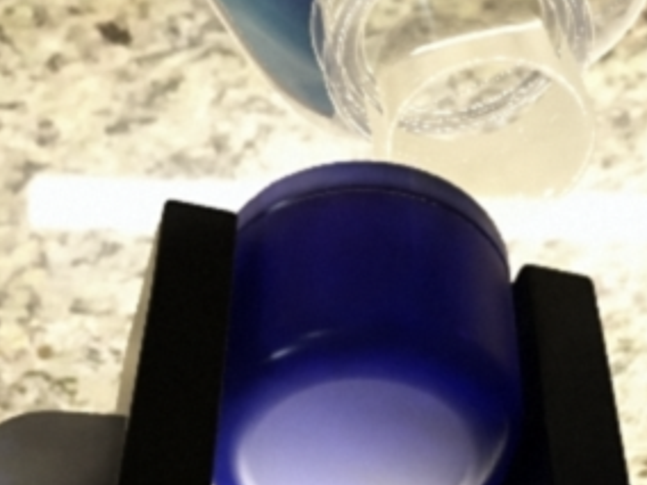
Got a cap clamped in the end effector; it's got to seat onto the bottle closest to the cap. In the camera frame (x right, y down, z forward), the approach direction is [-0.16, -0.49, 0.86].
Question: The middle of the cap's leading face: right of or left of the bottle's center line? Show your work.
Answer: Leading end at (360, 275), bottle at (488, 145)
Gap along the axis ≈ 14.5 mm
Pushed straight on, it lands at (347, 189)
Its miss has a component of 146.9 px left
Scale that way ≈ 8.96 px/mm
Offset = 146.9 / 8.96 = 16.4 mm
=> Left

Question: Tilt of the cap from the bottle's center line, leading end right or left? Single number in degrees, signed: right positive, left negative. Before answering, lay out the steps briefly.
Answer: Leading end at (360, 275)
20 mm back along its center line: (359, 428)
If it were straight, that would be at (383, 422)
The difference has a component of 24.3 px left
At about 11.02 px/mm, that's 24.3 / 11.02 = 2.2 mm
Its tail end leans asin(2.2 / 20) = 6° that way, so its leading end points right
=> 6

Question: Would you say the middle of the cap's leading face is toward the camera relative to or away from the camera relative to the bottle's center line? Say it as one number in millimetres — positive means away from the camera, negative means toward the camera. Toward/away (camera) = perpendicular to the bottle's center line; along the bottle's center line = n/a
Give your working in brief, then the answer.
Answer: Leading end at (360, 275), bottle at (488, 145)
Gap along the axis ≈ 14.5 mm
Pushed straight on, it lands at (347, 189)
Its miss has a component of 10.8 px away from the camera
Scale that way ≈ 7.11 px/mm
Offset = 10.8 / 7.11 = 1.5 mm
=> 1.5

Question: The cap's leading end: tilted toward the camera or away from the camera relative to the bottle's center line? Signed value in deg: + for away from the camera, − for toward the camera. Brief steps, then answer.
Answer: If it were straight, the cap would be seen about 42° from end-on
It's seen about 43° from end-on
Its tail end leans 43 - 42 = 1° away from the camera, so its leading end points toward the camera
=> -1

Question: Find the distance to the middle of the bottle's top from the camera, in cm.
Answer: 16.3 cm

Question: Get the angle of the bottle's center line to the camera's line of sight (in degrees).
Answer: 38°

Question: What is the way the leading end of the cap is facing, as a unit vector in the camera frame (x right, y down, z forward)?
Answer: [-0.05, -0.51, 0.86]
